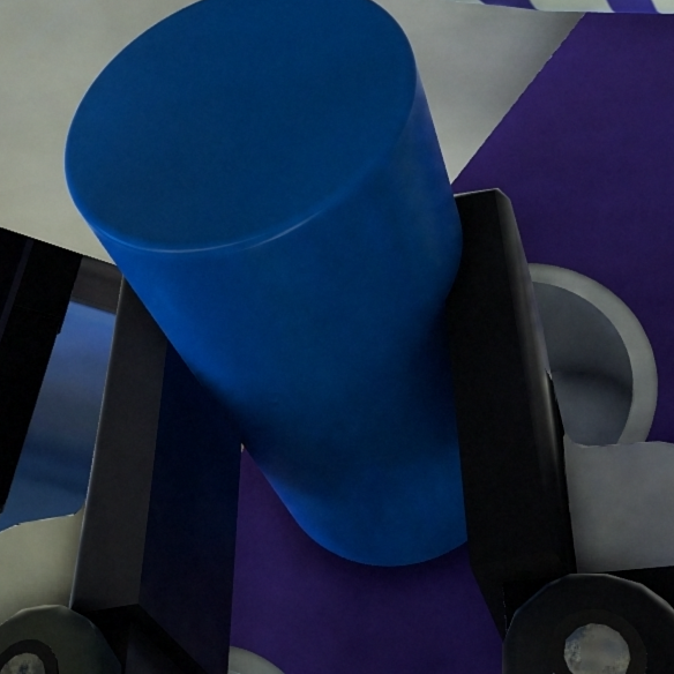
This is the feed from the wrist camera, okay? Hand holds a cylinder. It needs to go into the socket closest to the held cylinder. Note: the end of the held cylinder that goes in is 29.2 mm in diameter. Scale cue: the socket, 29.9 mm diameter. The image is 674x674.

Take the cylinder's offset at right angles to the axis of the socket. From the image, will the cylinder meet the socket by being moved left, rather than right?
No

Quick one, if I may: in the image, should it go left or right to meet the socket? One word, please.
right

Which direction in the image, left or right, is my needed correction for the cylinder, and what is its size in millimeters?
Right, 13 mm

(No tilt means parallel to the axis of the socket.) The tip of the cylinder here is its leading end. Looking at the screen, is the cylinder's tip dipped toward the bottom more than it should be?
Yes

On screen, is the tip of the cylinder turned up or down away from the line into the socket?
down

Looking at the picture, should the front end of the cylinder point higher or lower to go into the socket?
higher

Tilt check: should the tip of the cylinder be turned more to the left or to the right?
right

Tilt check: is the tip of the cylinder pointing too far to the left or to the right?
left

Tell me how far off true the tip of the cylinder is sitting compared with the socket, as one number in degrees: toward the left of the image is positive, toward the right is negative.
9.2°

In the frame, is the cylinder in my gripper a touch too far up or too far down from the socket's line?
down

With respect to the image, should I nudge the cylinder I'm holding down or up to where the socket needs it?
up
